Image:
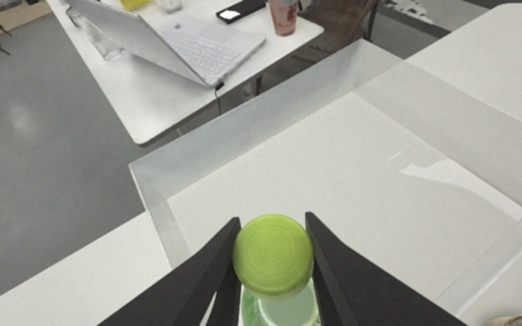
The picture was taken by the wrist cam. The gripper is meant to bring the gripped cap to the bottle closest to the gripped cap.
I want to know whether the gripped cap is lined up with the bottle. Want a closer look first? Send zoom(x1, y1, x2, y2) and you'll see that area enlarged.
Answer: zoom(210, 156, 380, 326)
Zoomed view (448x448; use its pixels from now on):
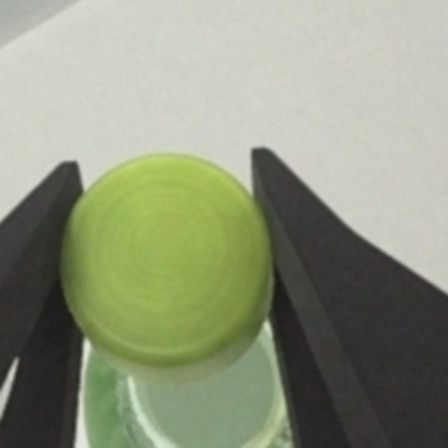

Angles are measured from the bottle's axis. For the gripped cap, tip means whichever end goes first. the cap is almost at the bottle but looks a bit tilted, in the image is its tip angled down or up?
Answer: its tip is angled down.

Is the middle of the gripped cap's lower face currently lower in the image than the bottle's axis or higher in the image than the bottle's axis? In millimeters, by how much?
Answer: 9.7 mm higher

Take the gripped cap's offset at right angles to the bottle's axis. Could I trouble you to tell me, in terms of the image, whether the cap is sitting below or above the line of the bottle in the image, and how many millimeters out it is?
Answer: Above, 9.7 mm
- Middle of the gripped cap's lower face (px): [170, 273]
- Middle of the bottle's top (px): [204, 367]
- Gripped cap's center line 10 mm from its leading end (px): [164, 250]
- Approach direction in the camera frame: [0.13, 0.56, 0.82]
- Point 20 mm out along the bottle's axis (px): [199, 351]
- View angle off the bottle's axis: 6.5 degrees

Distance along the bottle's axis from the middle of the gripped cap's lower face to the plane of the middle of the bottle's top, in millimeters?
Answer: Can't tell exactly when looking along the axis: about 24 to 38 mm. A side view would help.
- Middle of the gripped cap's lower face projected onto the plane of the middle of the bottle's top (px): [183, 308]
